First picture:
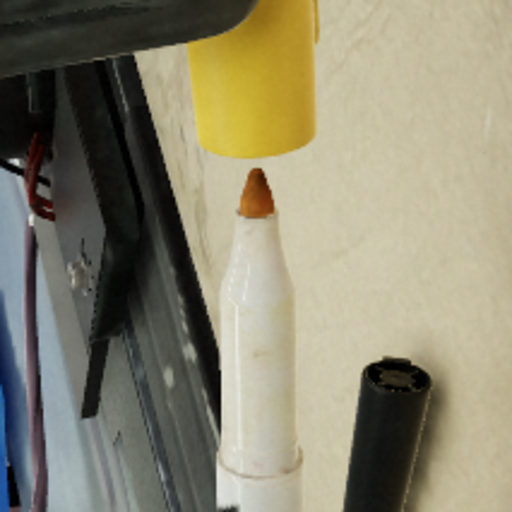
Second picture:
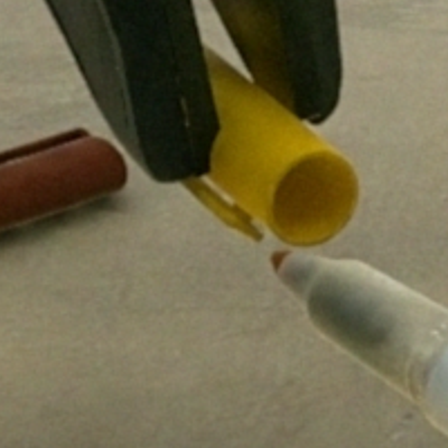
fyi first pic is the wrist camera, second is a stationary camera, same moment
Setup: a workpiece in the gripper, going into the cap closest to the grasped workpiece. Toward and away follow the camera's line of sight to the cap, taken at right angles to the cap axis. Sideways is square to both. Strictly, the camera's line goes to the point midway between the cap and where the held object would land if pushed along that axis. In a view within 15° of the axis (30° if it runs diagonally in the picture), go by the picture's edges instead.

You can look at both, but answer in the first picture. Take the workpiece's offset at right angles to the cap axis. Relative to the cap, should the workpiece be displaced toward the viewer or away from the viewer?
Toward the viewer
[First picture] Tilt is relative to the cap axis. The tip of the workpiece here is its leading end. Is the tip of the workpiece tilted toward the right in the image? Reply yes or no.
yes
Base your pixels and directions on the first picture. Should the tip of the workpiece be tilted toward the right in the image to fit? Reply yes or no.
no
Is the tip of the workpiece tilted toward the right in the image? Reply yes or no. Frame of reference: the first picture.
yes
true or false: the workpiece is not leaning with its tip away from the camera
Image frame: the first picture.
false
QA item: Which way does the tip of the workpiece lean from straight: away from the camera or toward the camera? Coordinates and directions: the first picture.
The tip leans 5.0° away from the camera.
